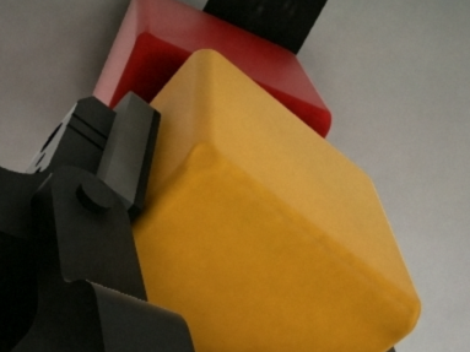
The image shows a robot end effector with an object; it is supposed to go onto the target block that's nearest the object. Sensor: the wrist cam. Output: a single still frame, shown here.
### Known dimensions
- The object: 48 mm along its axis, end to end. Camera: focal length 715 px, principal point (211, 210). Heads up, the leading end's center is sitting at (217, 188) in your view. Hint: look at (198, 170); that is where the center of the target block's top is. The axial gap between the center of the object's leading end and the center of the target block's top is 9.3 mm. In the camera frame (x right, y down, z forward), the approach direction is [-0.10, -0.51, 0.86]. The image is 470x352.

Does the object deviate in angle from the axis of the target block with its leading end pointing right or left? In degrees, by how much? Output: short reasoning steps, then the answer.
Leading end at (217, 188)
30 mm back along its center line: (219, 270)
If it were straight, that would be at (235, 268)
The difference has a component of 15.6 px left
At about 5.53 px/mm, that's 15.6 / 5.53 = 2.8 mm
Its tail end leans asin(2.8 / 30) = 5° that way, so its leading end points right
So: 5 degrees right
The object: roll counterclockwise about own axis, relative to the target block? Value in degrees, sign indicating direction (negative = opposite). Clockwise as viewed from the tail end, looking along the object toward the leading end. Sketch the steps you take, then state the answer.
Across its leading end, its midline runs from (130, 124) to (297, 246)
Matched to the target block, that would run from (116, 146) to (312, 228)
So it's rolled about 15° clockwise
So: -15
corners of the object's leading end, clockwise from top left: (203, 38), (373, 177), (229, 309), (65, 200)
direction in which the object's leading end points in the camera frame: [0.00, -0.52, 0.85]
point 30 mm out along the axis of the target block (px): (210, 241)
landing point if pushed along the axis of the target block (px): (213, 169)
